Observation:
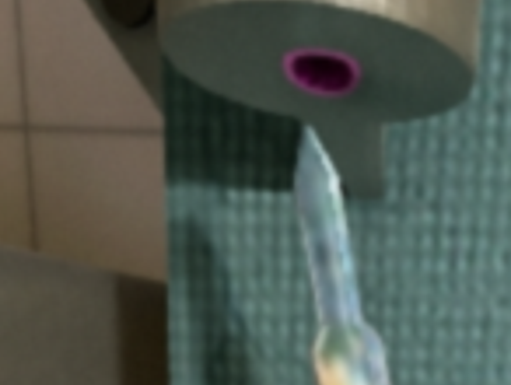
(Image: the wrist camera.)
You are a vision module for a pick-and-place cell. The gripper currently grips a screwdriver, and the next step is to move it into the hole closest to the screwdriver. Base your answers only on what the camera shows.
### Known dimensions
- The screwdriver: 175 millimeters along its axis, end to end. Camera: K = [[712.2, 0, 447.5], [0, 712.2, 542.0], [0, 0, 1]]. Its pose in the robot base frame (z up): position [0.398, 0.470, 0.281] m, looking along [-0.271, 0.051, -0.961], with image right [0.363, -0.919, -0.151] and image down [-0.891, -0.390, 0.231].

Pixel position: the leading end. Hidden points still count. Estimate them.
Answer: x=305, y=127
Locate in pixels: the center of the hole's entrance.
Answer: x=323, y=74
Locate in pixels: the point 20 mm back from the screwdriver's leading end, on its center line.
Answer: x=351, y=323
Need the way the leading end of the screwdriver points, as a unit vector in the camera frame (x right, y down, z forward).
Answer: [-0.19, -0.91, -0.37]
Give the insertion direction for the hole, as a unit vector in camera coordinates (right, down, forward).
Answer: [0.06, -0.97, -0.24]
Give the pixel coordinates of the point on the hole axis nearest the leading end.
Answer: x=322, y=122
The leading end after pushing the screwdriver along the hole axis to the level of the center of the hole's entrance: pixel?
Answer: x=305, y=79
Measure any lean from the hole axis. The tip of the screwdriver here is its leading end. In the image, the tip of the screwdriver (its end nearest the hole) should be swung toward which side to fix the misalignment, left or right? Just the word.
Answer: right
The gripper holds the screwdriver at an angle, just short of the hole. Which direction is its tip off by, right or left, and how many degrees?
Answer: Left, 16 degrees
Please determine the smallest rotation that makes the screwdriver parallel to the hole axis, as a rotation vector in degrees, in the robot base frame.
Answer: [-3, 10, -13]
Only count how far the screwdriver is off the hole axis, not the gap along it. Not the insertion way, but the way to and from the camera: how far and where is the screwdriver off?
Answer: 2.1 mm too far from the camera
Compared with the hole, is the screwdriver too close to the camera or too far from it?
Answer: Too far
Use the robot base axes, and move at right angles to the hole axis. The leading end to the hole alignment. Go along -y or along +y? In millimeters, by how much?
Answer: -y, 2.3 mm
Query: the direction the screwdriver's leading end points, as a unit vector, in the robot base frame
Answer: [0.84, 0.51, 0.18]
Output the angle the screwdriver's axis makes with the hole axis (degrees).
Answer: 17 degrees
